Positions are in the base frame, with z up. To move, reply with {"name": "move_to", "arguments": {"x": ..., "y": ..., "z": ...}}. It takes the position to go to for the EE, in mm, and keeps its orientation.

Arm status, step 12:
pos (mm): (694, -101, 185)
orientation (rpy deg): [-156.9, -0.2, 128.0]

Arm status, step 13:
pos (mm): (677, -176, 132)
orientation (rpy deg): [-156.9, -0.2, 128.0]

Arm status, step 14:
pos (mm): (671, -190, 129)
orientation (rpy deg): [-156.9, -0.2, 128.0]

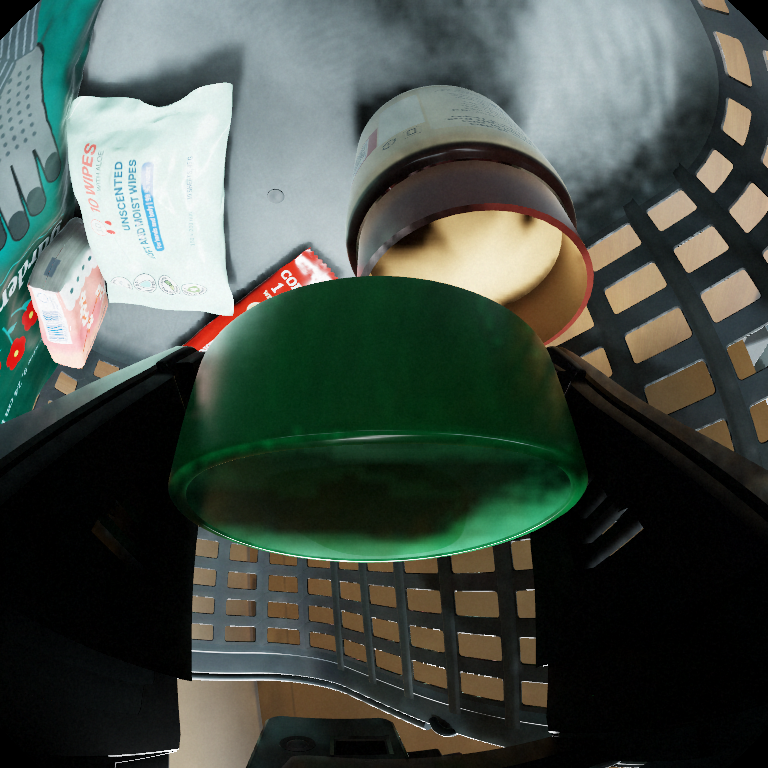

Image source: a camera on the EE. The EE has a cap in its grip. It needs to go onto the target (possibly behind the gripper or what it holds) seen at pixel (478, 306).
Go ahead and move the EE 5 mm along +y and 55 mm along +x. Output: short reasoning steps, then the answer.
Now at (671, -190, 129)
Move by (55, 5, 0)
x: 671 + 55 = 726
y: -190 + 5 = -185
z: 129 + 0 = 129
So: {"name": "move_to", "arguments": {"x": 726, "y": -185, "z": 129}}
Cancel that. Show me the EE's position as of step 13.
(677, -176, 132)
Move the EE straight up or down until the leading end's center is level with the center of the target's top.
{"name": "move_to", "arguments": {"x": 671, "y": -190, "z": 98}}
